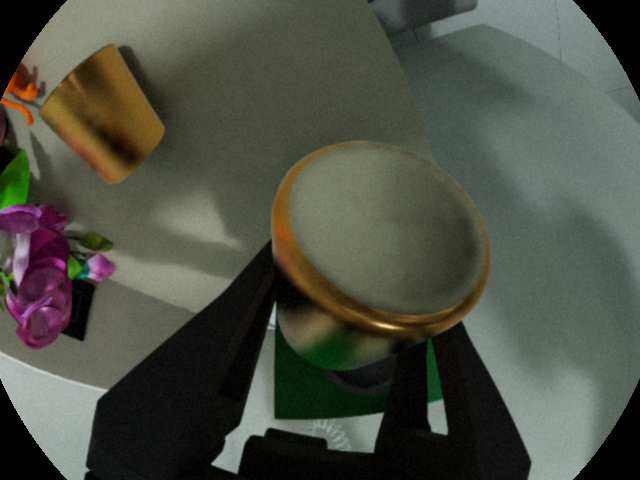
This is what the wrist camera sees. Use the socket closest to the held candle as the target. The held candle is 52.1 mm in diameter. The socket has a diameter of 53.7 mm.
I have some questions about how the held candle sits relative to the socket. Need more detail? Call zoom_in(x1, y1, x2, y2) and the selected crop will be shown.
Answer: zoom_in(210, 150, 480, 420)
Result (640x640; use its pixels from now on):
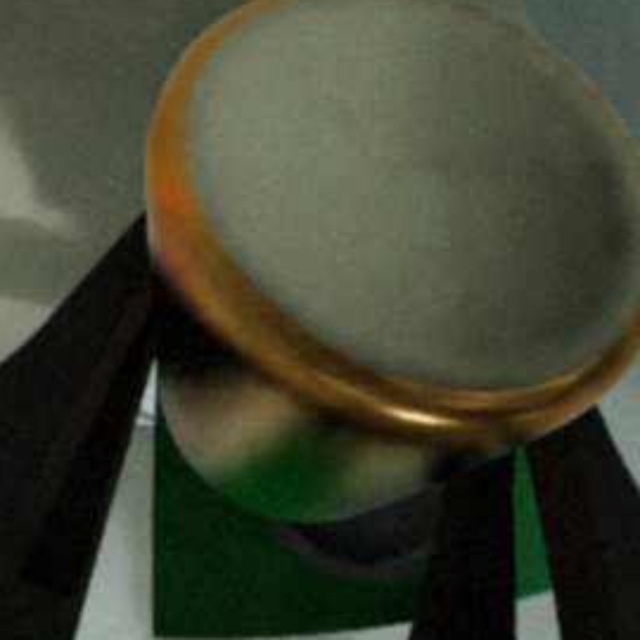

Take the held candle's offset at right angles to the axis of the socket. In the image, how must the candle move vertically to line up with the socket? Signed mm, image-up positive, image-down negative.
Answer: -8.4 mm

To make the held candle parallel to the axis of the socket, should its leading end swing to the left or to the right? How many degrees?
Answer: 1° left

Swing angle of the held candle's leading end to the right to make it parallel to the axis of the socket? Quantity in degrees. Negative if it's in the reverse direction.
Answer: -1
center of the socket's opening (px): [382, 448]
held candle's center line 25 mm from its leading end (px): [342, 319]
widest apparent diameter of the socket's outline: 227 px
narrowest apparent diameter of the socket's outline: 220 px
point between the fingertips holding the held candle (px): [347, 251]
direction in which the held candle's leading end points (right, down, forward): [-0.10, 0.54, 0.84]
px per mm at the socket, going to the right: 4.2
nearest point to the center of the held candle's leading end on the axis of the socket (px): [436, 417]
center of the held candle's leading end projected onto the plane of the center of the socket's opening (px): [282, 413]
